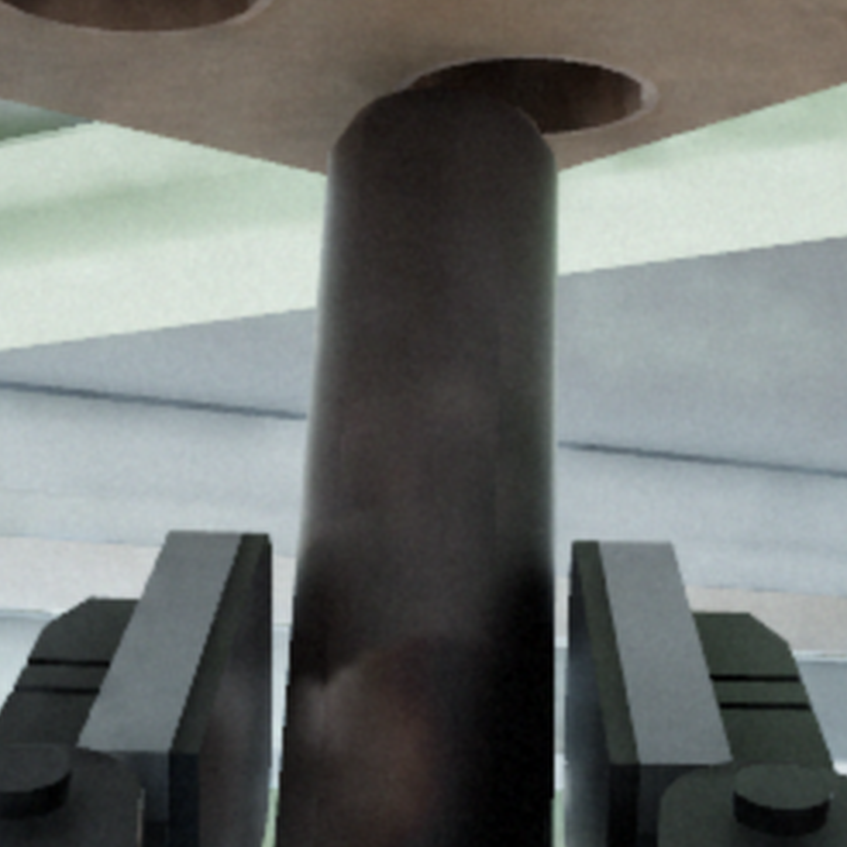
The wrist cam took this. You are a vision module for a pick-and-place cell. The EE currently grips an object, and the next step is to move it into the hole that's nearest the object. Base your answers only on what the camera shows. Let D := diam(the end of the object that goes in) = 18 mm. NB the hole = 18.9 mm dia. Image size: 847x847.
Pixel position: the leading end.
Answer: (444, 137)
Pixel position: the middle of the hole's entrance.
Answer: (525, 98)
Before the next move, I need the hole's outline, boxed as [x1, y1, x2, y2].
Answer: [404, 58, 645, 134]
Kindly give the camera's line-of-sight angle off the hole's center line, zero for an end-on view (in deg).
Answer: 72
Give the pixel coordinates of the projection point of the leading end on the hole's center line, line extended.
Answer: (525, 139)
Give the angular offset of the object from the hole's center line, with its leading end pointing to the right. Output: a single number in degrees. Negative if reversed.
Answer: 1
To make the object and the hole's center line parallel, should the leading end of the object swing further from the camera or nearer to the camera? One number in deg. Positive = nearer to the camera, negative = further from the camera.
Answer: 13
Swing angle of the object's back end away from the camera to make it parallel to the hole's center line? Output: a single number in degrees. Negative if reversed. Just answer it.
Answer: 13
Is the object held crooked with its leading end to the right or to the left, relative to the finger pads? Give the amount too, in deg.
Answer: 1 deg right
